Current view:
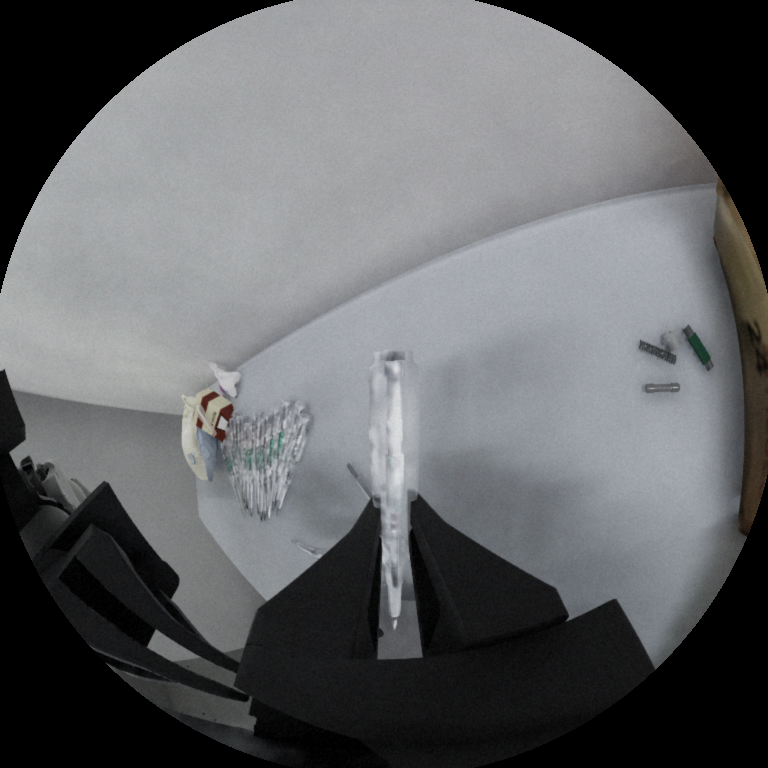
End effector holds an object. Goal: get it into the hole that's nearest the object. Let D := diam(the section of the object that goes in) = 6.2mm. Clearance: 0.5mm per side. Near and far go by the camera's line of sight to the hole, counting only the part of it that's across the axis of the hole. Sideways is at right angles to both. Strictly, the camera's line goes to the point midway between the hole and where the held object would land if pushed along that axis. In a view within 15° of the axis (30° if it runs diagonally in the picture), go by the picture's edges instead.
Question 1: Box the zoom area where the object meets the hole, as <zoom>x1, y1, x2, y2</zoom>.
<zoom>340, 580, 440, 680</zoom>
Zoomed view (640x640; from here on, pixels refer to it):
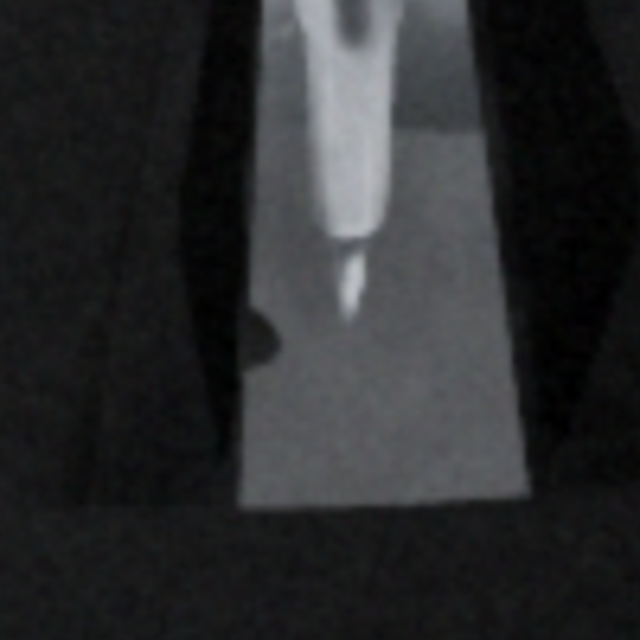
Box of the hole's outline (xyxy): [201, 306, 280, 369]
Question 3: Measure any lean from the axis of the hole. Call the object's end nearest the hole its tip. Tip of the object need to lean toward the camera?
Yes
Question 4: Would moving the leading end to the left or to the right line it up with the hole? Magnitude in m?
Left, 0.0060 m
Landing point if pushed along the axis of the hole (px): (310, 352)
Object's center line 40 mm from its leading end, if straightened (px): (534, 54)
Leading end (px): (348, 305)
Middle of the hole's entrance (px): (241, 337)
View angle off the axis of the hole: 34°
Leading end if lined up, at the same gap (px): (276, 290)
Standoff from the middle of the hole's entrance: 0.0097 m
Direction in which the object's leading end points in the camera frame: [0.02, 0.99, 0.14]
